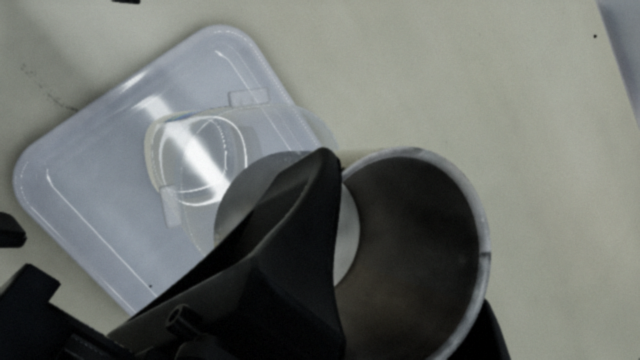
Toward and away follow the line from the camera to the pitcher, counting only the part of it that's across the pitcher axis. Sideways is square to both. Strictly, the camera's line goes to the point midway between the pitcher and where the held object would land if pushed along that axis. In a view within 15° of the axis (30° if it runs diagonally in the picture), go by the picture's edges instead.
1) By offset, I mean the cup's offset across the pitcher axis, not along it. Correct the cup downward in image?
No
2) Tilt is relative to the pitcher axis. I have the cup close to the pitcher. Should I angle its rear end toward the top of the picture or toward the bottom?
Bottom
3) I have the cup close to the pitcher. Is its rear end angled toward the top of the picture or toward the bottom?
Top
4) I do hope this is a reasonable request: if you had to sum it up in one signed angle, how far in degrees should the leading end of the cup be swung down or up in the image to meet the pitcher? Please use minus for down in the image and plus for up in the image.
+6°
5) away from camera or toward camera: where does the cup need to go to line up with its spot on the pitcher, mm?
toward camera, 13.7 mm
